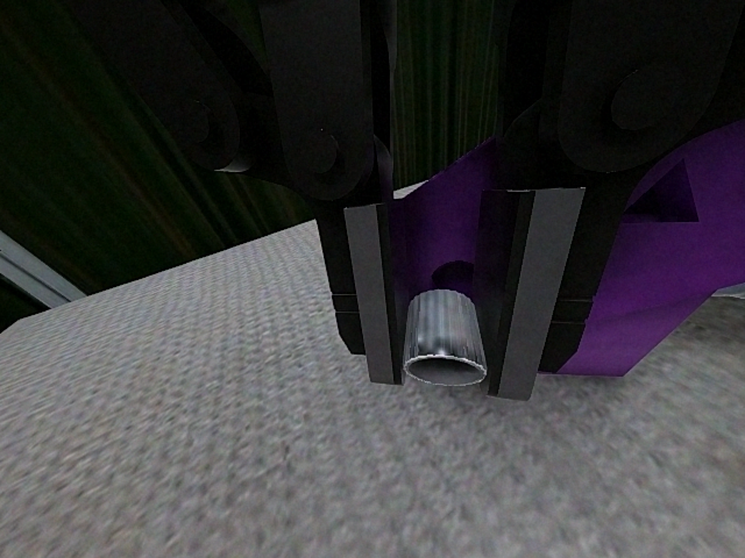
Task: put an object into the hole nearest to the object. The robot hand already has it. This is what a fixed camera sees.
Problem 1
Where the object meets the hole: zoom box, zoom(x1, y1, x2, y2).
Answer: zoom(340, 200, 550, 410)
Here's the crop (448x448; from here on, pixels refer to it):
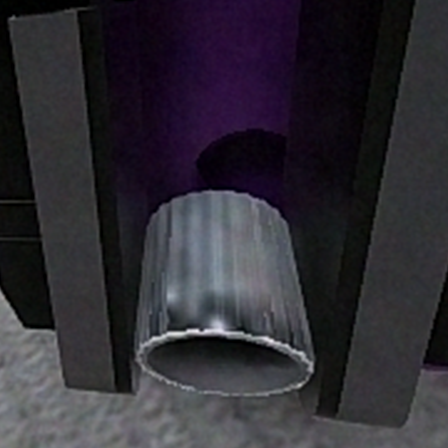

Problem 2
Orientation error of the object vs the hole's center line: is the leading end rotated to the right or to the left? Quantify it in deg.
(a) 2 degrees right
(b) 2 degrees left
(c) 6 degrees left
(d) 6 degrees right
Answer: b

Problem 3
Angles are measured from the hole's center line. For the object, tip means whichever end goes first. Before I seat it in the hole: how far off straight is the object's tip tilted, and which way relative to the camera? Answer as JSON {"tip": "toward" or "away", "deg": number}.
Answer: {"tip": "toward", "deg": 21}

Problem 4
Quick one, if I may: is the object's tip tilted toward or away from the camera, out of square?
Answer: Toward

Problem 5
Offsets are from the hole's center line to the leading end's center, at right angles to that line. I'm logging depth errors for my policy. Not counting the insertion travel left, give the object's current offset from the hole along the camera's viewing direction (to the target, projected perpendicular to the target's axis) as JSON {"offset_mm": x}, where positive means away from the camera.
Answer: {"offset_mm": -3.1}

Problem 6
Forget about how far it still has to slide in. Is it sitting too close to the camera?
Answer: Yes

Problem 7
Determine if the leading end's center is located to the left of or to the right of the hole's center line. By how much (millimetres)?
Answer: 4.5 mm left

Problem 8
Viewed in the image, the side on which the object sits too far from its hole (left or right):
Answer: Left

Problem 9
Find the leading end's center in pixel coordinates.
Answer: (214, 228)

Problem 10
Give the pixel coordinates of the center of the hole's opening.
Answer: (250, 183)

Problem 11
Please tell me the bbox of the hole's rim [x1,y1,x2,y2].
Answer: [191, 129, 315, 231]

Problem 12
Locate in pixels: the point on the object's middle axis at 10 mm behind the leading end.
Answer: (218, 309)

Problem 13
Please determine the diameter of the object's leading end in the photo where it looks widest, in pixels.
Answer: 141

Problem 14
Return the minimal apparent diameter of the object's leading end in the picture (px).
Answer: 78

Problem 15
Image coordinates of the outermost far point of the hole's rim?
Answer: (251, 231)

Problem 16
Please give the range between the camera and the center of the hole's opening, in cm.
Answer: 7.2 cm

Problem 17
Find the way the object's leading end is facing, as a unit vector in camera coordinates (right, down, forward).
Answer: [0.17, -0.74, 0.65]

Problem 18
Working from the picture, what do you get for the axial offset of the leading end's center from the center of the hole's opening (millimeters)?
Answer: 16.7

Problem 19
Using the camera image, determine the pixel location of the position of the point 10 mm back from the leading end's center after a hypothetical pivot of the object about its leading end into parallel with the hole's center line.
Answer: (212, 285)

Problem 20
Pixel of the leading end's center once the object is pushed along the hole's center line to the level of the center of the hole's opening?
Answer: (217, 164)
